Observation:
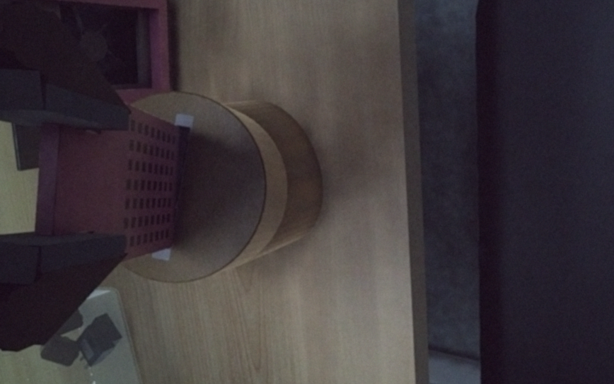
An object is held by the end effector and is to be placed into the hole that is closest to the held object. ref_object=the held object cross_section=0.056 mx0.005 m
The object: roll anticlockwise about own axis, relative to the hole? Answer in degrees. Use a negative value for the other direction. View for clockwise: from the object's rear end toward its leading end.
+6
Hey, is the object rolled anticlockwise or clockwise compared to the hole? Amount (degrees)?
anticlockwise, 6 degrees
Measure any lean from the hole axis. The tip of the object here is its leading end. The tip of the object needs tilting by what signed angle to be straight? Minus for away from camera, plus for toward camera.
+10°
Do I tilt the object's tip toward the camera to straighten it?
Yes.
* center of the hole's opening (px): (172, 187)
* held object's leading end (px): (172, 186)
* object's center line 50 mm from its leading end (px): (132, 184)
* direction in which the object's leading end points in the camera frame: [-0.05, 0.00, 1.00]
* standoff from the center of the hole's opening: 0.8 mm
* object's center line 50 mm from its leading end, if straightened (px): (110, 183)
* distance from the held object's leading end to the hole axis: 0.2 mm
